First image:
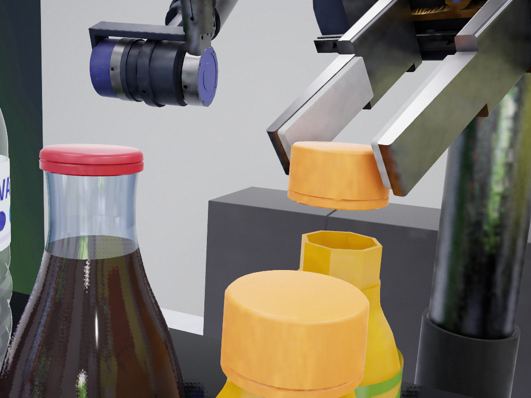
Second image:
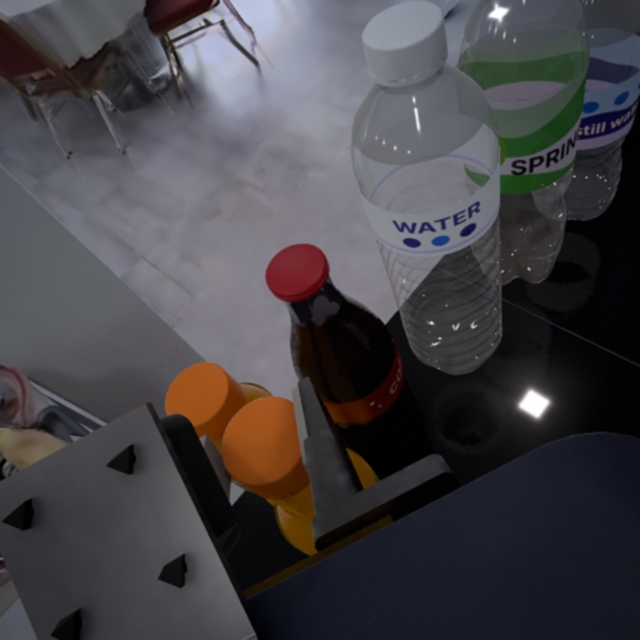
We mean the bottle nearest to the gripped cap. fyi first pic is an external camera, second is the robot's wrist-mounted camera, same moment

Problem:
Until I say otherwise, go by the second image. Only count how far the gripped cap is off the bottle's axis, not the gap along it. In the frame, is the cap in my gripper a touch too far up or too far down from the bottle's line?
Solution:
up
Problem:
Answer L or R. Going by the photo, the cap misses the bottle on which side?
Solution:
L
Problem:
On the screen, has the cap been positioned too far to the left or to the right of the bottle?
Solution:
It has been positioned too far to the left.
